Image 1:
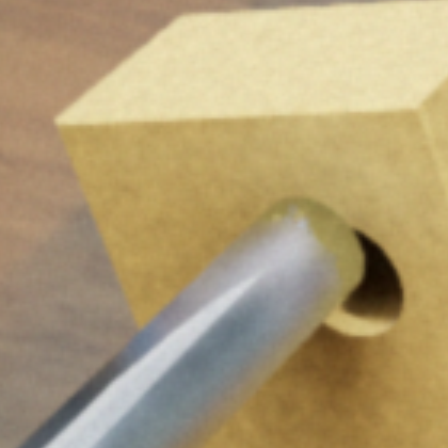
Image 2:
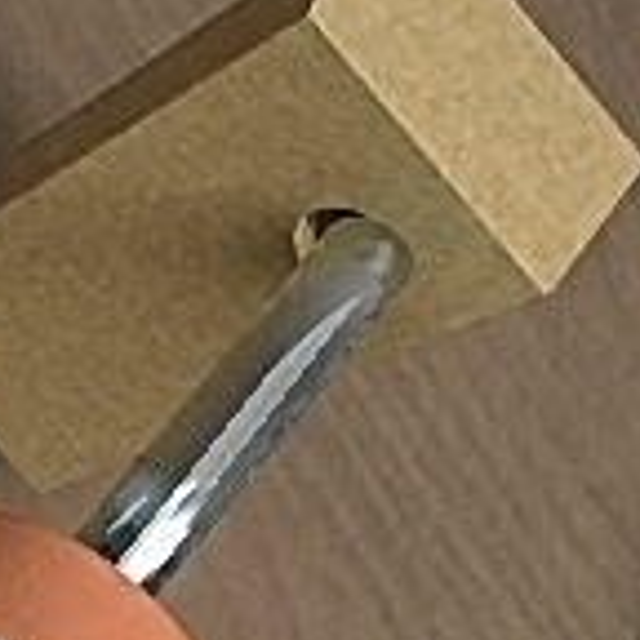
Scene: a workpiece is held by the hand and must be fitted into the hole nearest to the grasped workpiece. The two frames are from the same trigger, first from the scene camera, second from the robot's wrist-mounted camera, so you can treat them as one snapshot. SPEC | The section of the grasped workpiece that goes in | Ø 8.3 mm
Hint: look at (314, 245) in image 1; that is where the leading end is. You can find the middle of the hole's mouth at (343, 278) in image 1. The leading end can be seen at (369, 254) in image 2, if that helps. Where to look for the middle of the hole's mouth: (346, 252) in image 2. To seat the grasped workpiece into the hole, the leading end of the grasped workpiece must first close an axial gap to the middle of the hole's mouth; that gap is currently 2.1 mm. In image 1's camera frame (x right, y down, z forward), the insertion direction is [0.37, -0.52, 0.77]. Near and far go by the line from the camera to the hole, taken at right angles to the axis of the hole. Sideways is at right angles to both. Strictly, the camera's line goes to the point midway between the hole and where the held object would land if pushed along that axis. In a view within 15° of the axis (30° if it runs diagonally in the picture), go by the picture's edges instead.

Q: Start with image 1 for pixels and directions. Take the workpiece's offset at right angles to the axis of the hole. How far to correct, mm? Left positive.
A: -3 mm
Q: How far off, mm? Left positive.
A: 3 mm
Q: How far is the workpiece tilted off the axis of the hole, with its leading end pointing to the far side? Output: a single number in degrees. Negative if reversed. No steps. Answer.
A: -1
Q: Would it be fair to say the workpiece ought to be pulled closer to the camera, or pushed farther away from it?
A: pushed
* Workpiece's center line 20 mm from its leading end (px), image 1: (158, 402)
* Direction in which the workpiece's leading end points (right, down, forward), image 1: [0.37, -0.52, 0.77]
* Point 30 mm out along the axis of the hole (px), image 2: (167, 478)
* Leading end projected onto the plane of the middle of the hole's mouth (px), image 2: (381, 239)
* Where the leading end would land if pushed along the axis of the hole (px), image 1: (328, 231)
